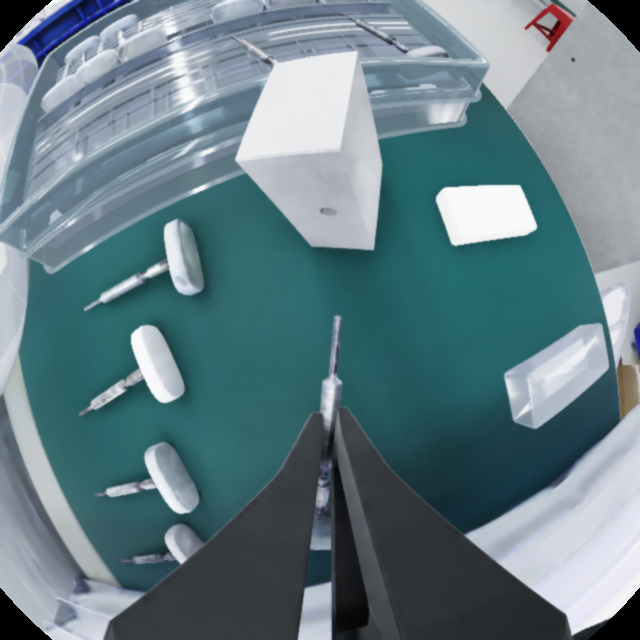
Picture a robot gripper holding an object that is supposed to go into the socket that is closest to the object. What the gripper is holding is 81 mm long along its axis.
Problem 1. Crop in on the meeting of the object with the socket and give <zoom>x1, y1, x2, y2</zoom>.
<zoom>190, 130, 520, 460</zoom>
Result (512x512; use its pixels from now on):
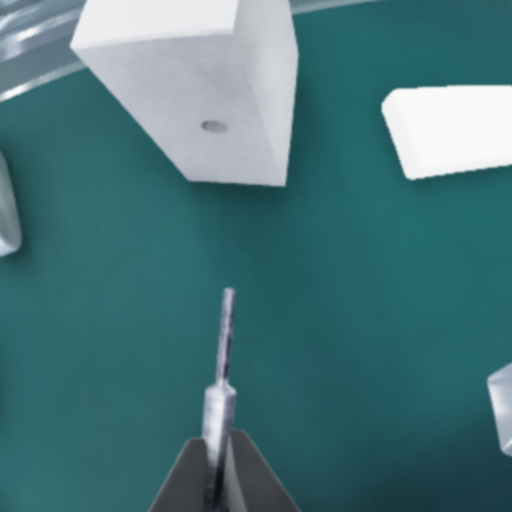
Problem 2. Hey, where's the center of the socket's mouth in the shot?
[214, 127]
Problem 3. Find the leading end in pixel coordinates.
[229, 288]
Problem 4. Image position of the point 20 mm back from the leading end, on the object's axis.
[220, 395]
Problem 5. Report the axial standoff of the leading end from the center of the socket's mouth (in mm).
37.0
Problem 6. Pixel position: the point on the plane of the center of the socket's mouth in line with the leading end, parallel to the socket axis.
[256, 105]
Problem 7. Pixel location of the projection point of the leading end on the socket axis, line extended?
[187, 288]
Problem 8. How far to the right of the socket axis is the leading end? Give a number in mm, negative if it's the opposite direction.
8.0
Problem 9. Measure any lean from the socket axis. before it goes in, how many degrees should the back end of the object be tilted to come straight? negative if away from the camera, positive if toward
+11°
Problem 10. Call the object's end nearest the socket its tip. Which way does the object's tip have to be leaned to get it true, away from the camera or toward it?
Away
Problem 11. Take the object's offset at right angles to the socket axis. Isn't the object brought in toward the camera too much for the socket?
Yes
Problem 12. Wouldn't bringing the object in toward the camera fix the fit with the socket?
No
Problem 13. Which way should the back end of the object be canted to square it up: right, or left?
It should be canted left.
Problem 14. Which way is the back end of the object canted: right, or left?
It's canted right.
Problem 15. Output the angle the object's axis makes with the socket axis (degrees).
11
